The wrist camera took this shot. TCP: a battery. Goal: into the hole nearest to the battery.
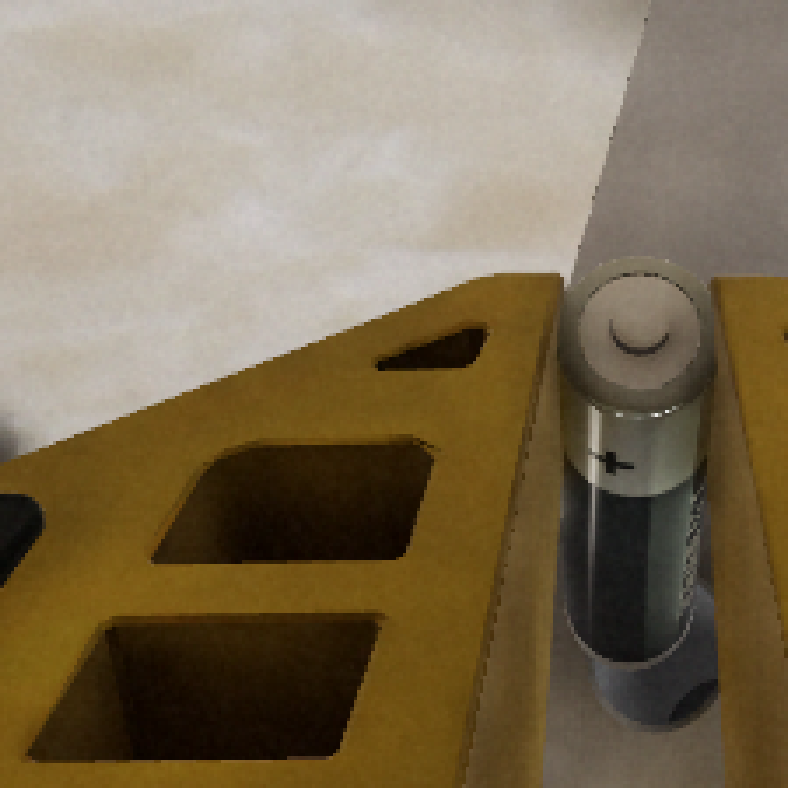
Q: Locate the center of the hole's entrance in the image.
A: (659,646)

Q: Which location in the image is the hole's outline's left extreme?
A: (592,651)

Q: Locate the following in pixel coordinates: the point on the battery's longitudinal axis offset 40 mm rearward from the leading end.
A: (639,353)

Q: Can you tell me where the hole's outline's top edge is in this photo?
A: (659,573)

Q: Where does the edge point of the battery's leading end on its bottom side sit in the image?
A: (628,675)

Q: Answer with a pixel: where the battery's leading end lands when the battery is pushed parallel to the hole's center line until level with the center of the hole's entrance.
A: (640,620)

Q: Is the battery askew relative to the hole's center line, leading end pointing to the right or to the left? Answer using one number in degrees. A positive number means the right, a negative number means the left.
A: -13.8

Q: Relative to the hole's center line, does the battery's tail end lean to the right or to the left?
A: right

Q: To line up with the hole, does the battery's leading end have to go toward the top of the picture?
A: no

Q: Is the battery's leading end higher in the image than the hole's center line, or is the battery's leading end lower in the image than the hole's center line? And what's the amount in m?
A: higher, 0.0020 m

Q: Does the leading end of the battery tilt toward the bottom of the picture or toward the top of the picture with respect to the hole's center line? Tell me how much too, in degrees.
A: down, 0.4°

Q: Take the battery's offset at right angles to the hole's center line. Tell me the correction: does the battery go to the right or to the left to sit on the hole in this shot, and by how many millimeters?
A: To the right, 1.6 millimeters

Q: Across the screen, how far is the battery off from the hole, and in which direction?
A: 1.6 mm to the left

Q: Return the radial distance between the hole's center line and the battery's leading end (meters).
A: 0.0026 m
